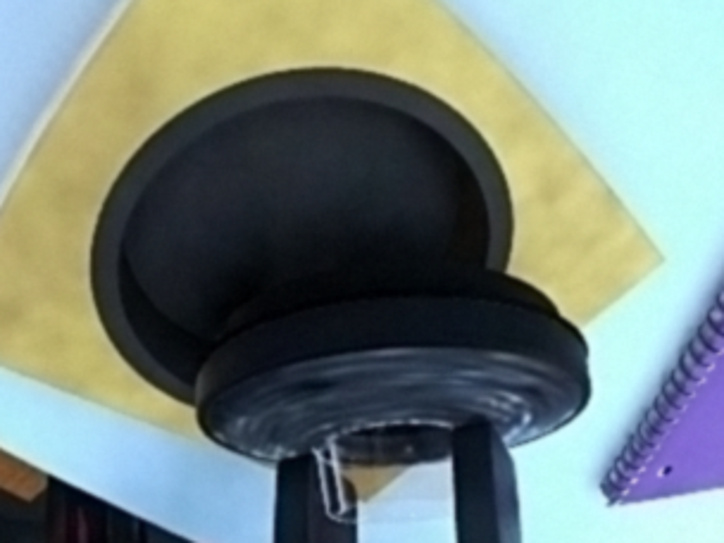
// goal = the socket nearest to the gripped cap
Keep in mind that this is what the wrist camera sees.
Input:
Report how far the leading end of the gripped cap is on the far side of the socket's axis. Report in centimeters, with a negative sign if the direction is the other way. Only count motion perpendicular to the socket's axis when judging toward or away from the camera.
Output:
1.24

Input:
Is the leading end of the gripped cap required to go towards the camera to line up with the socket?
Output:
yes

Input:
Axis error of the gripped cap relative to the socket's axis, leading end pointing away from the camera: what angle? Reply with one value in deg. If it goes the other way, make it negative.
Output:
-21

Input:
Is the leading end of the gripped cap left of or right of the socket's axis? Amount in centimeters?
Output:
right, 1.04 cm

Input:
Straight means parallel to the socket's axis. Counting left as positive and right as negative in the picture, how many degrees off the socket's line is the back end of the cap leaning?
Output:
14°

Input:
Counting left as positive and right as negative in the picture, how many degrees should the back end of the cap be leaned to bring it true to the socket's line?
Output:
-14°
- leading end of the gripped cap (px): (390, 348)
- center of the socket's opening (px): (310, 274)
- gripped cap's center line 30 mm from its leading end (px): (400, 494)
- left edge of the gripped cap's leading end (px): (225, 367)
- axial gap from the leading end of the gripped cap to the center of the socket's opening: 1.58 cm
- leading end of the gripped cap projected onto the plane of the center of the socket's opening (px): (371, 301)
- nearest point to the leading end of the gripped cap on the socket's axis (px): (324, 322)
